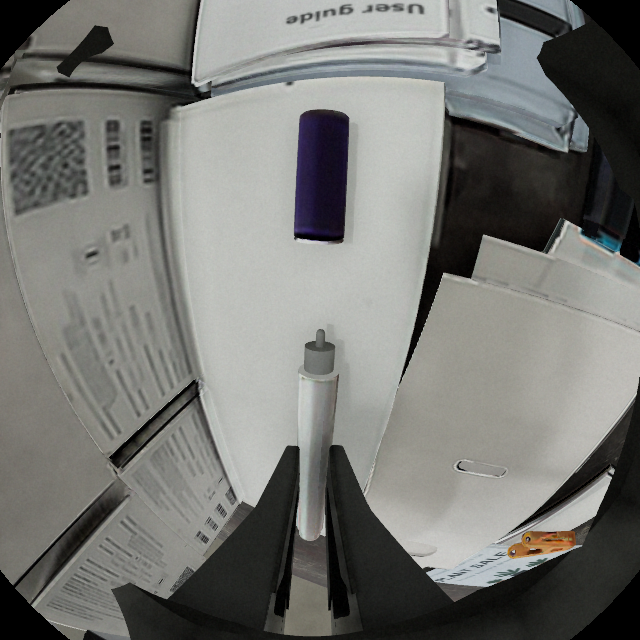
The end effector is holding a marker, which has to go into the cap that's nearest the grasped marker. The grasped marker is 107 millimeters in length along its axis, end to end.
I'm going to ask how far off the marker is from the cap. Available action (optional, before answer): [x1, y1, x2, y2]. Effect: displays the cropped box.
[190, 140, 450, 400]
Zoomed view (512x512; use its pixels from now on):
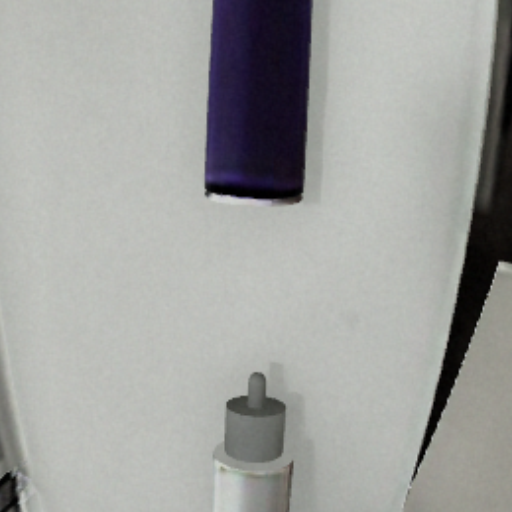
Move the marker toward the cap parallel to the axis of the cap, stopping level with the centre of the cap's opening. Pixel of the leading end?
(267, 196)
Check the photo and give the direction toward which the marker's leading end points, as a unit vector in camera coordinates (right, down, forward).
[0.05, -0.96, -0.26]
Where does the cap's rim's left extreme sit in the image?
(212, 194)
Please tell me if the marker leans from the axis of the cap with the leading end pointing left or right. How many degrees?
0°
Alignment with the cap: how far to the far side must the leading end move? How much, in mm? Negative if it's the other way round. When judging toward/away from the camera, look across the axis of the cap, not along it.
0.1
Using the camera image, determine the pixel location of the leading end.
(257, 372)
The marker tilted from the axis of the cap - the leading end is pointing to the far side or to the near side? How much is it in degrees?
far side, 13°
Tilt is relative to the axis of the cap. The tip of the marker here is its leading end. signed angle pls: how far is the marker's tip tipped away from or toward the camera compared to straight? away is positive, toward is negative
+13°
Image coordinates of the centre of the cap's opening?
(253, 195)
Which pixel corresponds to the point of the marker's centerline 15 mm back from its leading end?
(252, 462)
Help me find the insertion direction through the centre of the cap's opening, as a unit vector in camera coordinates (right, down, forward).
[0.05, -0.88, -0.47]
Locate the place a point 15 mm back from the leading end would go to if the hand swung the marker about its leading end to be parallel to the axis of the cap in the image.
(253, 450)
